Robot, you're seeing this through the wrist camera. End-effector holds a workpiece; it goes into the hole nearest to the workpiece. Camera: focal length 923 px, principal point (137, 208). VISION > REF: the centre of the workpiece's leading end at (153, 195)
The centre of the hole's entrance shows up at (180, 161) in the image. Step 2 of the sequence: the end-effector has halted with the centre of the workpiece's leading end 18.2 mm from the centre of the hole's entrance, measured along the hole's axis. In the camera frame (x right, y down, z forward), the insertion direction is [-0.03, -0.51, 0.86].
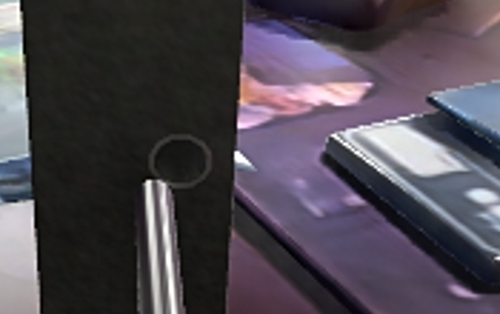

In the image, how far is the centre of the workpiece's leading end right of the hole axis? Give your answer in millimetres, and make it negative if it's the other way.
-7.0
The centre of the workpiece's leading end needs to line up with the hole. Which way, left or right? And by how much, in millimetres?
Right, 7.0 mm
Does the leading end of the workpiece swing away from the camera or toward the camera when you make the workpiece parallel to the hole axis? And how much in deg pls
Away, 1°
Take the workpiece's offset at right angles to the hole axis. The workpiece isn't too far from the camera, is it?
No, it isn't.
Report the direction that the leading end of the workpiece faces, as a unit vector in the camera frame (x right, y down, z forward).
[-0.05, -0.52, 0.85]
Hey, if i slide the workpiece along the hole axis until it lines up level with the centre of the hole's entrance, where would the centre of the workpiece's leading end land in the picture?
(149, 155)
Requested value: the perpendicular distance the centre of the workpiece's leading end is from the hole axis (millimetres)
7.4 mm
